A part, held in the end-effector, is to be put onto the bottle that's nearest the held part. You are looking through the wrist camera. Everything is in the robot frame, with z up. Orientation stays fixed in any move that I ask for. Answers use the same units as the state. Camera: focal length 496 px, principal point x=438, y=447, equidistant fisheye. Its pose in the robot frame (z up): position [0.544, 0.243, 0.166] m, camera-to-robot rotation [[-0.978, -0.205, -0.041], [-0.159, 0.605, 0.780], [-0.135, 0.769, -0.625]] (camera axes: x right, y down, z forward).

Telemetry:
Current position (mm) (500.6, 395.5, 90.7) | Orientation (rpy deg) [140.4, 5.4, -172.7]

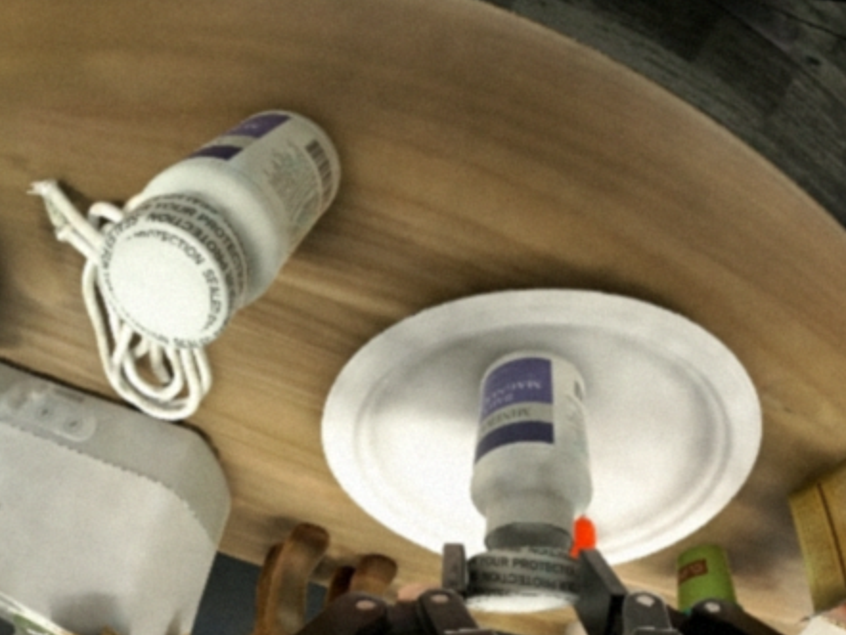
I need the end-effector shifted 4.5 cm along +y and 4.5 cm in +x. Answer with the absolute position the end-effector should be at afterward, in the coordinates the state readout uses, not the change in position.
(545.6, 440.5, 90.7)
